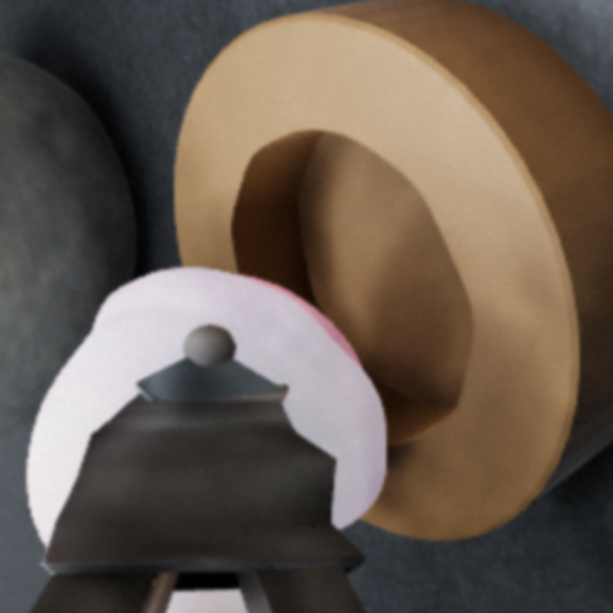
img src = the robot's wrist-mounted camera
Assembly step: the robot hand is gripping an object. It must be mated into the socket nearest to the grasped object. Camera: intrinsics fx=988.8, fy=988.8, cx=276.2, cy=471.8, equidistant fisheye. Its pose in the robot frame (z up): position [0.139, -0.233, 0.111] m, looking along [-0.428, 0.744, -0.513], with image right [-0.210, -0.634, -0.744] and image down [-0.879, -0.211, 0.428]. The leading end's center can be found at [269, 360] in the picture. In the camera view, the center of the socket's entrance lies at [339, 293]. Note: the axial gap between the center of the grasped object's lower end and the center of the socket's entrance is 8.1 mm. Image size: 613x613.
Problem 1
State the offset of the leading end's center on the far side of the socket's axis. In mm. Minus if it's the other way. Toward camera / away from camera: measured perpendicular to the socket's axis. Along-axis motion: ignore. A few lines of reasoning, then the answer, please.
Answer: Leading end at [269, 360], socket at [339, 293]
Gap along the axis ≈ 8.1 mm
Pushed straight in, it lands at [309, 340]
Its miss has a component of 47.6 px farther from the camera
Scale that way ≈ 4.12 px/mm
Offset = 47.6 / 4.12 = 11.6 mm
=> 11.6
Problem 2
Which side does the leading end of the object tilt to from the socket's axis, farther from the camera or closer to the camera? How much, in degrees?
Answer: 7° farther
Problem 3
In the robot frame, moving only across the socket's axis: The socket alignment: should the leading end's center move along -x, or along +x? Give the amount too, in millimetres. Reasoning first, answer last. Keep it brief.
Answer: Move down in the image ≈ -4.3 mm, along [-0.93, -0.37, 0.00]
Move farther from the camera ≈ -11.5 mm, along [-0.37, 0.93, 0.00]
x: -4.3 × -0.93 + -11.5 × -0.37 = 8.3 mm
=> 8.3 mm +x
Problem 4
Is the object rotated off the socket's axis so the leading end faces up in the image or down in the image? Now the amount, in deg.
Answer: 22° up
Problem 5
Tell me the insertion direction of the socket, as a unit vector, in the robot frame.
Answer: [0.00, 0.00, -1.00]
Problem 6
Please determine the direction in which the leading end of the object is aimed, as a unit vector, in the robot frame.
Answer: [0.30, 0.24, -0.92]
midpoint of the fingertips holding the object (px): [200, 488]
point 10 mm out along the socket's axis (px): [288, 317]
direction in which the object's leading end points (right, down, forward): [0.47, -0.71, 0.53]
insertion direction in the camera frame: [0.74, -0.43, 0.51]
